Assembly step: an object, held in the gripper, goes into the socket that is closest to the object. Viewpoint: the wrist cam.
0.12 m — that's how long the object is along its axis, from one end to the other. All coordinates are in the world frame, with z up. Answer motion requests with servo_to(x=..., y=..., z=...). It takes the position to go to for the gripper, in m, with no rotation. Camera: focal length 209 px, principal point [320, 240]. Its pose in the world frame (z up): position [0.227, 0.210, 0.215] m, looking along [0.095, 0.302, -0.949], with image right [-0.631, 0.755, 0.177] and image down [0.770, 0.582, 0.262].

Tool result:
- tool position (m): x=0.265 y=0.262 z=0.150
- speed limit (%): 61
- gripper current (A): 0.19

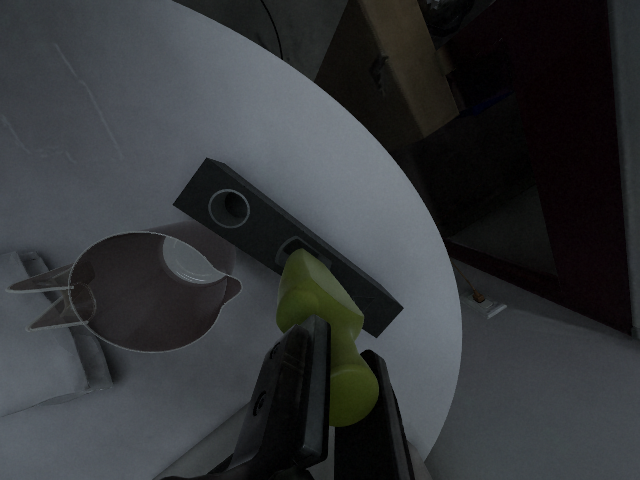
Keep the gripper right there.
servo_to(x=0.265, y=0.262, z=0.150)
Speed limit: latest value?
61%
